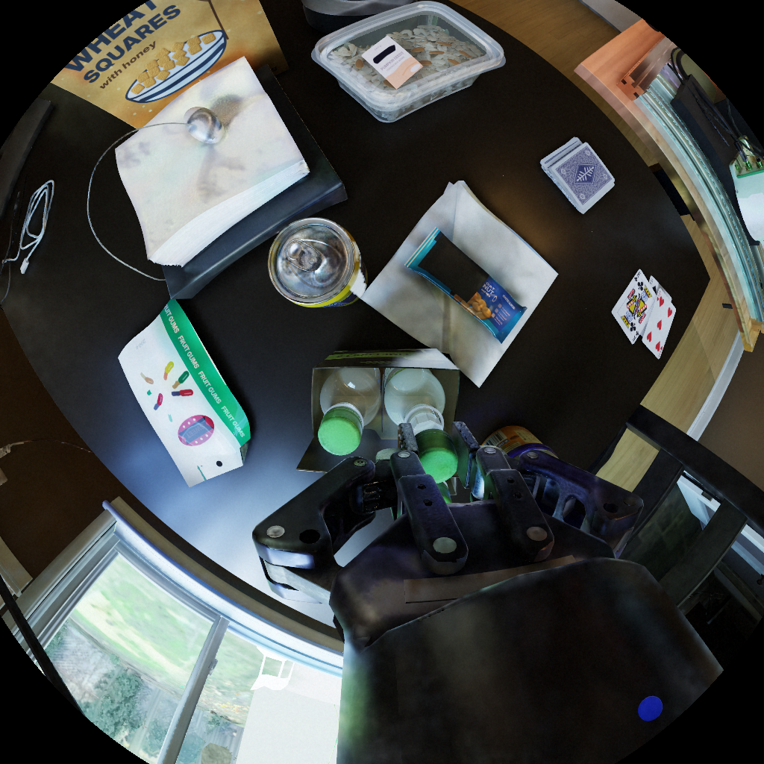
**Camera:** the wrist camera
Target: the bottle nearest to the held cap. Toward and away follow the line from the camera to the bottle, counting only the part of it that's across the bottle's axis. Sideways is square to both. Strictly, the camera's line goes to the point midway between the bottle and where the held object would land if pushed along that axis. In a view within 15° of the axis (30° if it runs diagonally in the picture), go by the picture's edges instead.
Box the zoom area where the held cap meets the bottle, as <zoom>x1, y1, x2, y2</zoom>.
<zoom>380, 390, 480, 490</zoom>
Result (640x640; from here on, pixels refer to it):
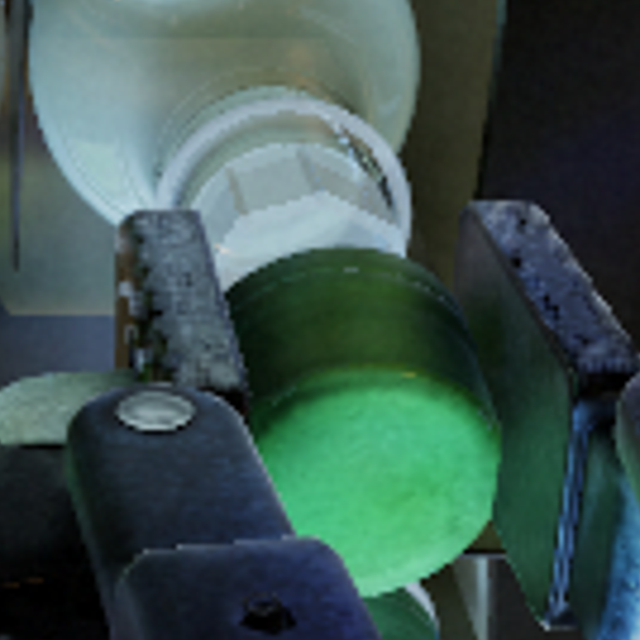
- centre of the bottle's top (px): x=307, y=296
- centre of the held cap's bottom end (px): x=327, y=368
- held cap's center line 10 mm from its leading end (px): x=345, y=436
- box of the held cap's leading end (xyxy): [182, 244, 470, 482]
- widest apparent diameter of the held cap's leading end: 292 px
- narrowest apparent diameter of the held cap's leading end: 233 px
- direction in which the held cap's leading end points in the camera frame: [-0.01, -0.39, 0.92]
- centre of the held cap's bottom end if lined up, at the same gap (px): x=321, y=337
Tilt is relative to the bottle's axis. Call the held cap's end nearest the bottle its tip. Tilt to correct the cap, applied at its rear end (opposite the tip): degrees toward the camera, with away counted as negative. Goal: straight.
8°
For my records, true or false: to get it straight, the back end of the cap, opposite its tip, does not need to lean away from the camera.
True
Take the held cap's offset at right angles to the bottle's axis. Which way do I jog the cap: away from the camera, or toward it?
toward
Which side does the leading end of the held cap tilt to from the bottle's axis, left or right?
right
